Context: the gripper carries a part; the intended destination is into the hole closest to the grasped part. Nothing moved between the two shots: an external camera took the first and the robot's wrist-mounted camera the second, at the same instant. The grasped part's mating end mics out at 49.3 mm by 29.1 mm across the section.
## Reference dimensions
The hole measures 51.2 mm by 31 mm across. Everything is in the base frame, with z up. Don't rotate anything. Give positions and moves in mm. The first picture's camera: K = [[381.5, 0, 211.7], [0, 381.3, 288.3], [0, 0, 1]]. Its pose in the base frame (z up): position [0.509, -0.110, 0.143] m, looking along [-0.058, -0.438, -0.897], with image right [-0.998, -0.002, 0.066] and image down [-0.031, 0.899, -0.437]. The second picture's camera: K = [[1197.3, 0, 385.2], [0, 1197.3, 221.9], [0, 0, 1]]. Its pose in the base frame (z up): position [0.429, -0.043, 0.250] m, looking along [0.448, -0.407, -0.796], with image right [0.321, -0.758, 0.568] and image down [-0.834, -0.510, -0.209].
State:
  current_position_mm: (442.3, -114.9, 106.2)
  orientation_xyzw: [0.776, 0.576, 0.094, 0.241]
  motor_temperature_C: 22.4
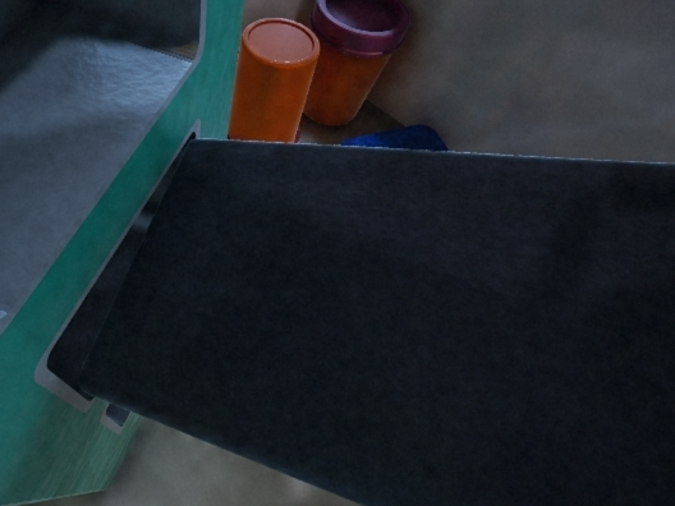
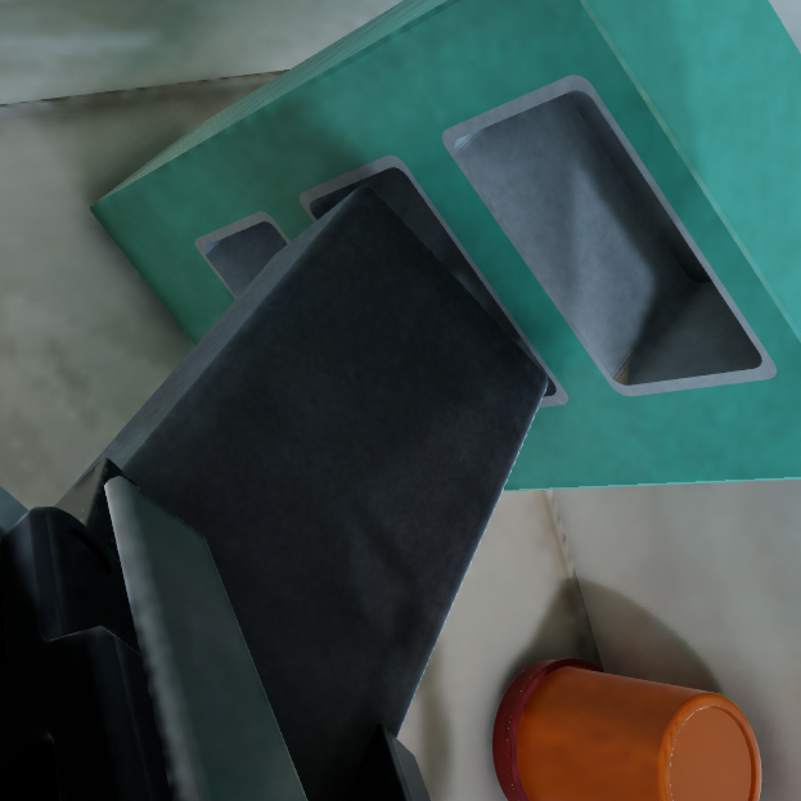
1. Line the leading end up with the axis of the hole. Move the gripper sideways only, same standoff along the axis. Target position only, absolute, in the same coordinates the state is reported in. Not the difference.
(442.3, -114.8, 106.5)
